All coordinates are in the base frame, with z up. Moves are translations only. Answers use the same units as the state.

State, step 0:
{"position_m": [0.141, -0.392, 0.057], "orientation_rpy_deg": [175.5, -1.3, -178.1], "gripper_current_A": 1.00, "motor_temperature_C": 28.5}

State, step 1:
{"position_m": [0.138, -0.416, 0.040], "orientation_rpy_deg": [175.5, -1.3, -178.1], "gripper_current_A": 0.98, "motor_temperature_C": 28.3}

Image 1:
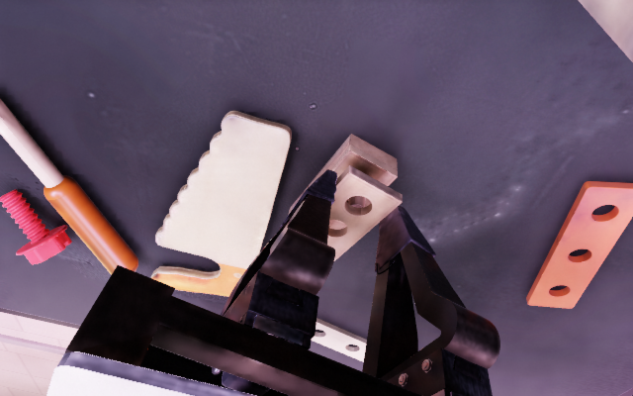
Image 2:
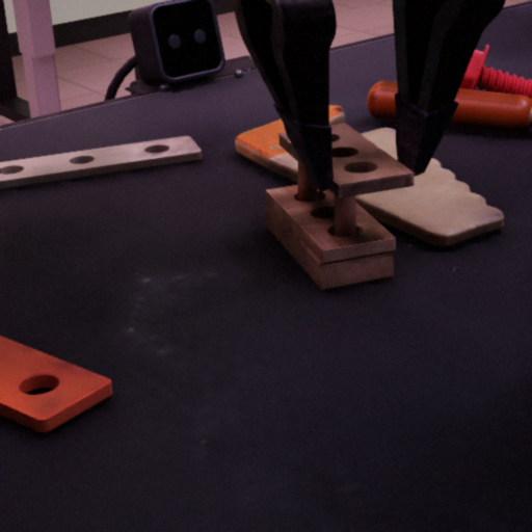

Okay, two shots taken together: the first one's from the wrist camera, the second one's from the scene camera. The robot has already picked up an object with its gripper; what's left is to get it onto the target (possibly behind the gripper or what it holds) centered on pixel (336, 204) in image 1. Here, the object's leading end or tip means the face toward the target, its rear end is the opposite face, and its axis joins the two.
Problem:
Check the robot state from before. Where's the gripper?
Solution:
[0.138, -0.416, 0.040]
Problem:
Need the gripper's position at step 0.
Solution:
[0.141, -0.392, 0.057]
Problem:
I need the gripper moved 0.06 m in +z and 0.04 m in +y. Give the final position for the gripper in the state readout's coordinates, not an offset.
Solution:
[0.138, -0.376, 0.100]
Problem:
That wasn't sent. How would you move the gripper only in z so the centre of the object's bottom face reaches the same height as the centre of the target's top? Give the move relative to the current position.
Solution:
[0.000, 0.000, -0.022]
